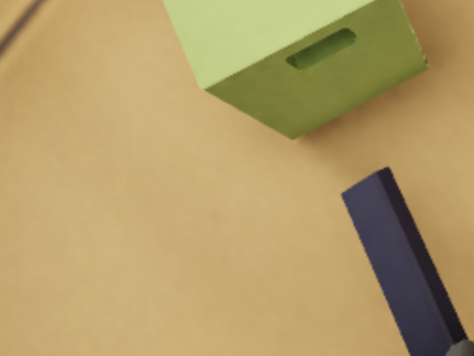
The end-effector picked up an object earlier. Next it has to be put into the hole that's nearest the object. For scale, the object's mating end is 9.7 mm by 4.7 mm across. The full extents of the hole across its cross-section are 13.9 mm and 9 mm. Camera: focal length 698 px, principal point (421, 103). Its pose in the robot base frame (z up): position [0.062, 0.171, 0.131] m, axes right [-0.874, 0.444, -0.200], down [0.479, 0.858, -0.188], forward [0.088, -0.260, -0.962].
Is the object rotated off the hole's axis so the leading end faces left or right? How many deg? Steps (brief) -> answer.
Leading end at (363, 178)
30 mm back along its center line: (438, 343)
If it were straight, that would be at (441, 342)
The difference has a component of 3.8 px left
At about 6.21 px/mm, that's 3.8 / 6.21 = 0.6 mm
Its back end leans asin(0.6 / 30) = 1° that way, so its leading end points right
Answer: right, 1 deg
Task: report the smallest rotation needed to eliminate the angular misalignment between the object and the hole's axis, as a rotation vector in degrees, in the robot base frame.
[-1, 0, 1]
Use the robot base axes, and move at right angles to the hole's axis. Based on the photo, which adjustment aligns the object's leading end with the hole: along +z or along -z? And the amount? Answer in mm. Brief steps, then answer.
Move right ≈ 3.5 mm, along [-0.98, 0.00, -0.20]
Move to the far side ≈ 2.8 mm, along [0.20, 0.00, -0.98]
z: 3.5 × -0.2 + 2.8 × -0.98 = -3.4 mm
Answer: -z, 3.4 mm
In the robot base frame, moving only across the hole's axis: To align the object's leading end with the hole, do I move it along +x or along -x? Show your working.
Move right ≈ 3.5 mm, along [-0.98, 0.00, -0.20]
Move to the far side ≈ 2.8 mm, along [0.20, 0.00, -0.98]
x: 3.5 × -0.98 + 2.8 × 0.2 = -2.9 mm
Answer: -x
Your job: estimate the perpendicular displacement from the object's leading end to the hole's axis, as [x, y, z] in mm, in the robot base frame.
[-2.8, 0.0, -3.5]
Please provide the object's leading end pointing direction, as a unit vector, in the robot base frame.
[-0.02, -1.00, -0.02]
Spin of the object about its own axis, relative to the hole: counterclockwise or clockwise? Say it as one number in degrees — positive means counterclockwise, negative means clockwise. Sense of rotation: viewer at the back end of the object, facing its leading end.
+29
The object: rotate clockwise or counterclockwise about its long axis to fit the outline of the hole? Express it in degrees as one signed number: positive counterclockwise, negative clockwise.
-29
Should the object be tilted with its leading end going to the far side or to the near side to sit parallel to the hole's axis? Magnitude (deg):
near side, 1 deg
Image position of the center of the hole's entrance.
(323, 49)
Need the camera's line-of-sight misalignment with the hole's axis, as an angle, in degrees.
67 deg
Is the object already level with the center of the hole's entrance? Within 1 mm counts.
no
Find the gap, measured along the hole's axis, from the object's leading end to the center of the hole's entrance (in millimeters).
26.2 mm
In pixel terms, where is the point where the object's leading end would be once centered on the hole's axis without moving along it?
(383, 172)
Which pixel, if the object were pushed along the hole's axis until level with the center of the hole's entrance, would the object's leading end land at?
(303, 52)
